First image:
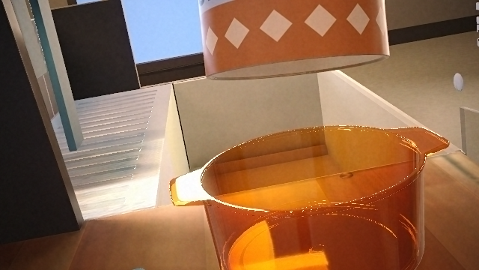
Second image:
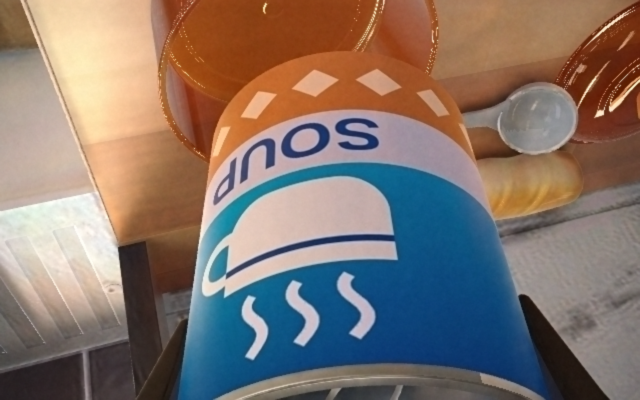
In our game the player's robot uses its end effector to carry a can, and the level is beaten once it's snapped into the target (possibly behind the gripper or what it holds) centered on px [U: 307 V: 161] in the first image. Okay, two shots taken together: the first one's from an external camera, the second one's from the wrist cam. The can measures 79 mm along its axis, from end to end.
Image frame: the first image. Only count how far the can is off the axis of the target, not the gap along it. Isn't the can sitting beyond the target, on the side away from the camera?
Yes
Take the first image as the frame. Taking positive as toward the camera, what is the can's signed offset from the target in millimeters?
-1.1 mm
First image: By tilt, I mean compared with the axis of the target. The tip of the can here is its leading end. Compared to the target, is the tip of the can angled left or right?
Left.
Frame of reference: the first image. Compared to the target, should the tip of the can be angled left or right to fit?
Right.
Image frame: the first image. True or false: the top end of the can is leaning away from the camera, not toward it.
True
